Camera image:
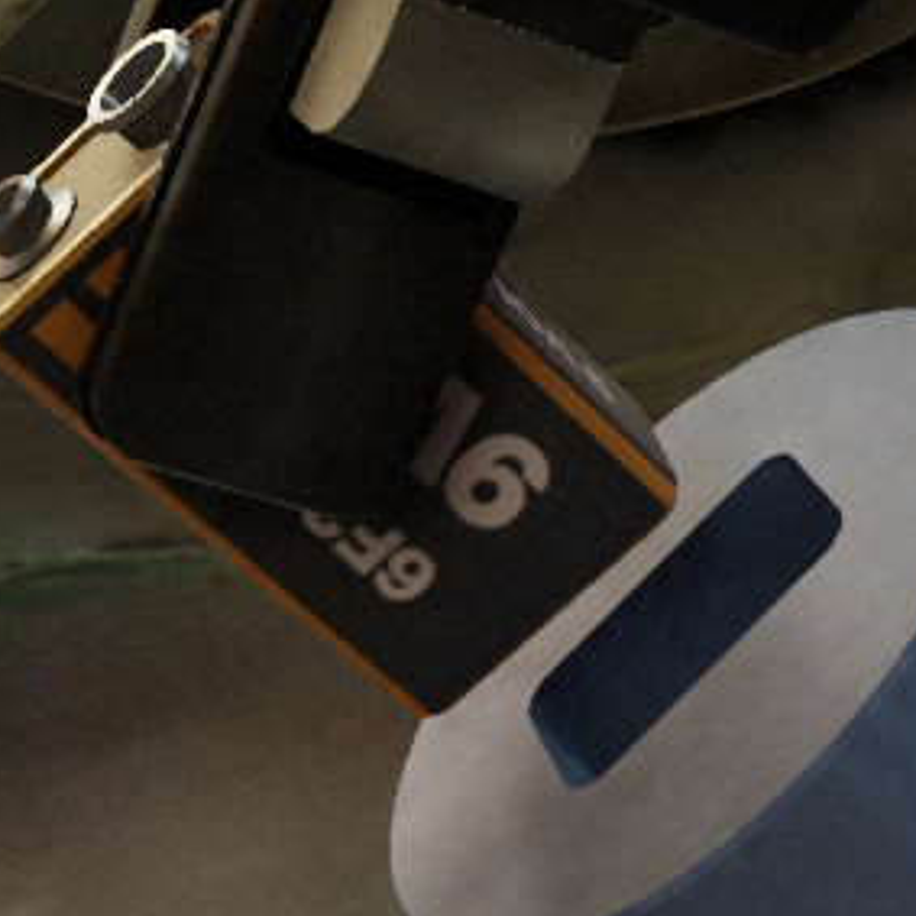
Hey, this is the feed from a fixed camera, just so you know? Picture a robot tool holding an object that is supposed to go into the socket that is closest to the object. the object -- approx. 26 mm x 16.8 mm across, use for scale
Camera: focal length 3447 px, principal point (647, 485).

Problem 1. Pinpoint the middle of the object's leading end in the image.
(532, 562)
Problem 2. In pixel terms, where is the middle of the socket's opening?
(680, 617)
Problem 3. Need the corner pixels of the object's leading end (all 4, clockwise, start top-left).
(384, 619), (638, 394), (692, 501), (422, 737)
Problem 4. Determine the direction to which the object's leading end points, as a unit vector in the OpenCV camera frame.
[0.63, 0.60, 0.50]
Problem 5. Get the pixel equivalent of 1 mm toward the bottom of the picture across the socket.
13.7
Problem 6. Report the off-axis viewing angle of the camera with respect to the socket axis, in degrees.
64
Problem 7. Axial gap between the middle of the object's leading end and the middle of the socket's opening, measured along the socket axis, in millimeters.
9.4 mm
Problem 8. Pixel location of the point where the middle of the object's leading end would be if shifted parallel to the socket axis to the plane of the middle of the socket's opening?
(618, 641)
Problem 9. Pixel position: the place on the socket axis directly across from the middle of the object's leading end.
(594, 536)
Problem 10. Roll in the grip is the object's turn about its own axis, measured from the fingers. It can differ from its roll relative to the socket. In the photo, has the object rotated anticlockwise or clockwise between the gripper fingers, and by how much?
It has rotated 5° clockwise between the fingers.
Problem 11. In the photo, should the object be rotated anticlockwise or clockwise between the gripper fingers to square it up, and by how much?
It should be rotated 5° anticlockwise between the fingers.
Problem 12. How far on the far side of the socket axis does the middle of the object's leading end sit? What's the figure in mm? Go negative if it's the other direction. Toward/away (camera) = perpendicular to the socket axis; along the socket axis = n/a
5.0
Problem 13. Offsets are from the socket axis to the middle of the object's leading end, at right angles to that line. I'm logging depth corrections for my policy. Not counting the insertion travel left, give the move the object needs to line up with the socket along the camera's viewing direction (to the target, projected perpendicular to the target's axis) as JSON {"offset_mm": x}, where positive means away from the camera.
{"offset_mm": -5.0}
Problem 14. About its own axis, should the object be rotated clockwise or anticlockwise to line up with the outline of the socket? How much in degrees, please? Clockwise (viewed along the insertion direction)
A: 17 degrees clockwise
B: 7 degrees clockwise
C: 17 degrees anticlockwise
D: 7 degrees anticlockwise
D
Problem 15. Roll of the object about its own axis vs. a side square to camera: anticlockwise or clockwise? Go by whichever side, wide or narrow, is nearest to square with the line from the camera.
Clockwise
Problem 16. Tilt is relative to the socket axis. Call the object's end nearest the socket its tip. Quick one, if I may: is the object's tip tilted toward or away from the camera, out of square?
Away
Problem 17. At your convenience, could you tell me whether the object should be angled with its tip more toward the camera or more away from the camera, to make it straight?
Toward
